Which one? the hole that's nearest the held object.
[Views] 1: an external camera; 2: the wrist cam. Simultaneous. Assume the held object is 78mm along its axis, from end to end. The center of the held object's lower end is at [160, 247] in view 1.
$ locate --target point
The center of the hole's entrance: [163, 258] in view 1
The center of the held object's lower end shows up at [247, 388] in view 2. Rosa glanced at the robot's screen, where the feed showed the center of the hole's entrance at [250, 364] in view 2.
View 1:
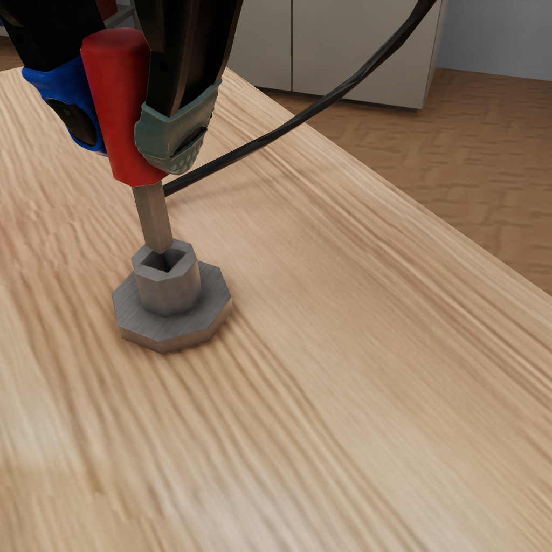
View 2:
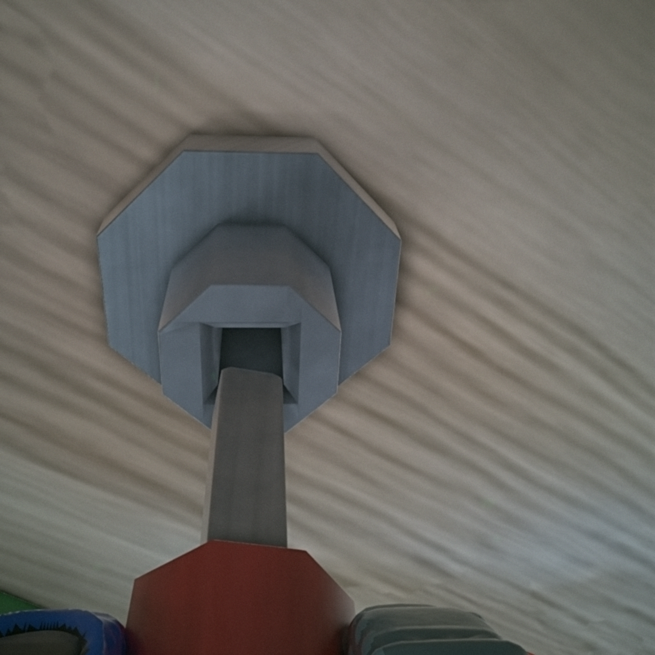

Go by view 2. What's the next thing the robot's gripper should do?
Roll the held object 11° anticlockwise, as seen from its back end. Then guide it straight in.
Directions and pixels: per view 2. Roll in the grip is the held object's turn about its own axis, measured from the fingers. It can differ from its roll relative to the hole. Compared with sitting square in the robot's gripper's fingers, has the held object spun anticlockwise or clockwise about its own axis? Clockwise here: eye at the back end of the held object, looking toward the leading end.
Clockwise
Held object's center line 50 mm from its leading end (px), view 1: [134, 128]
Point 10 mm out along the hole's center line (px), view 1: [159, 238]
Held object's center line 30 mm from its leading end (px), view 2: [240, 575]
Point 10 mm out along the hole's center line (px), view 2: [249, 408]
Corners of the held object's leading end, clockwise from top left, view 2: [224, 360], [280, 369], [269, 413], [215, 405]
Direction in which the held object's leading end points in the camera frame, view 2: [-0.07, -0.52, 0.85]
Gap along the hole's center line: 5.3 mm
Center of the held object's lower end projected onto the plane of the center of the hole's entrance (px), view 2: [247, 365]
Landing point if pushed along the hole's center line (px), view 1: [162, 258]
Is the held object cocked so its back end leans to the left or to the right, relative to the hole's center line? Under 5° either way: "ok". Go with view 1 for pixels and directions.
ok
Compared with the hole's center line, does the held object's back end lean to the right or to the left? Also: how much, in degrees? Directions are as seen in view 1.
Left, 1°
